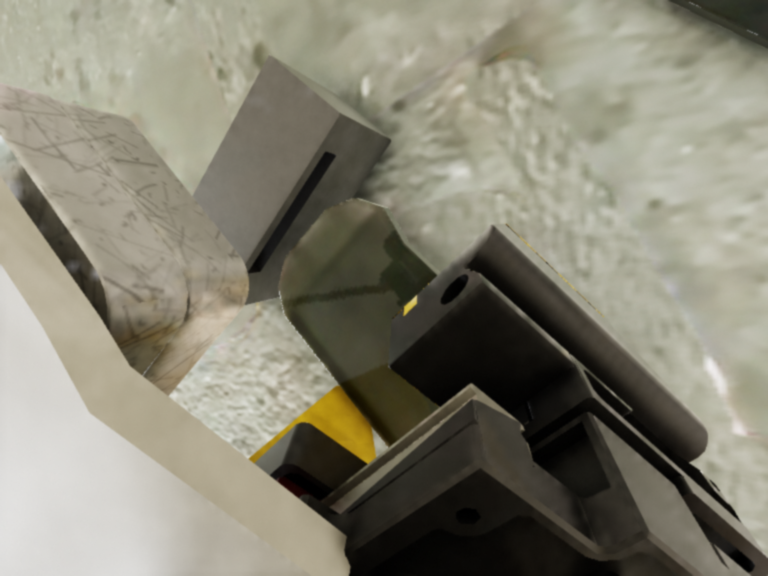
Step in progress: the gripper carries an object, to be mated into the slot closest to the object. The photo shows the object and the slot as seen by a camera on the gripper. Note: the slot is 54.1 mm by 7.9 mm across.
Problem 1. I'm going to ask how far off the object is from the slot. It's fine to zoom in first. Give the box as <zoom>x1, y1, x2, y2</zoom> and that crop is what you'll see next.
<zoom>200, 90, 500, 390</zoom>
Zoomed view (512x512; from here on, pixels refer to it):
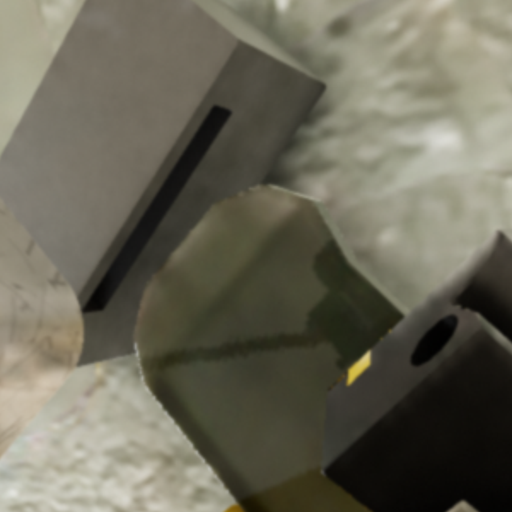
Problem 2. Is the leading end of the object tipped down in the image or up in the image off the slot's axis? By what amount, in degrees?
5.5° up
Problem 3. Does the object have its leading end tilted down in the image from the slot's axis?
No
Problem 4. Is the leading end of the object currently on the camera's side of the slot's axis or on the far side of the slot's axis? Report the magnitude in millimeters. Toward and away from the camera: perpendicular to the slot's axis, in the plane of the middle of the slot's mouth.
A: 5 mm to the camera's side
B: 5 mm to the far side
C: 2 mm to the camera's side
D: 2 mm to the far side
B
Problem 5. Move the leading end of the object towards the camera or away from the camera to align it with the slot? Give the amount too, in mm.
5 mm towards
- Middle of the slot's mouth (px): (154,215)
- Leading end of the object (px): (182,246)
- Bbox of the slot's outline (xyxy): [79, 104, 233, 313]
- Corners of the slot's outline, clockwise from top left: (214,104), (233,110), (102,310), (79,313)
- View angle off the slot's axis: 63.2°
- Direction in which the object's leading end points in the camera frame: [-0.65, -0.73, 0.20]
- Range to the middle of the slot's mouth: 16.5 cm
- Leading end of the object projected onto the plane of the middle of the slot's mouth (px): (160,225)
